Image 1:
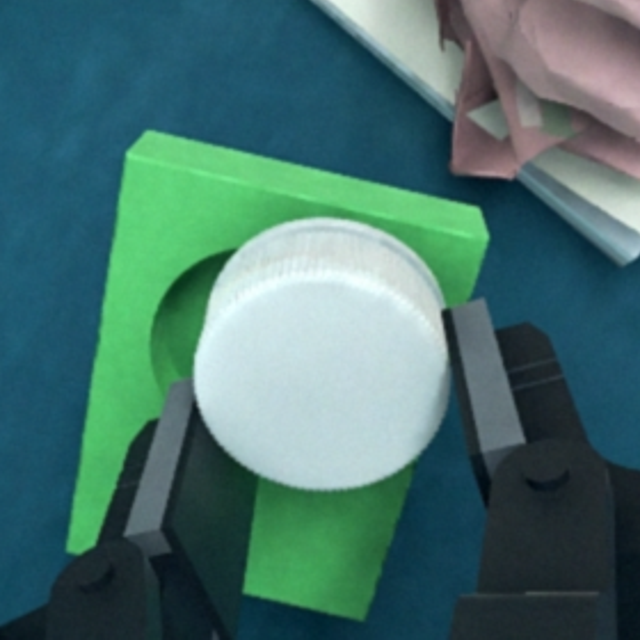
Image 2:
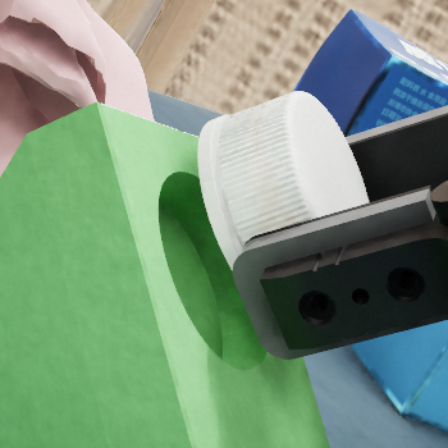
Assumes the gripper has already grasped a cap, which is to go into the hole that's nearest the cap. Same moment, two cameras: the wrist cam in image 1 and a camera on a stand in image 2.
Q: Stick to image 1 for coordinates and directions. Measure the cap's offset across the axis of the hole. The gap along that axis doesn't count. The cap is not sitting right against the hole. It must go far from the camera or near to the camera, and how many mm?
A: Far from the camera, by 9.6 mm.
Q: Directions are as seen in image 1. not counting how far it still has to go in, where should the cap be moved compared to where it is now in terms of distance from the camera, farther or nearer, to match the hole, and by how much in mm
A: farther, 9.6 mm
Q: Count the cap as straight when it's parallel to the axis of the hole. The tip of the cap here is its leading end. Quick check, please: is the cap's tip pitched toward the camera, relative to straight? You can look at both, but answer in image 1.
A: Yes
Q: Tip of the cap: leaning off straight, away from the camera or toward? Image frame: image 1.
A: Toward
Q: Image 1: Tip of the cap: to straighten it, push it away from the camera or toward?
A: Away
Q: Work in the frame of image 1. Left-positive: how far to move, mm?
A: 9.0 mm
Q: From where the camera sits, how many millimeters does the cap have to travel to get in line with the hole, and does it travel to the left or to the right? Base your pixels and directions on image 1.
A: 9.0 mm, to the left
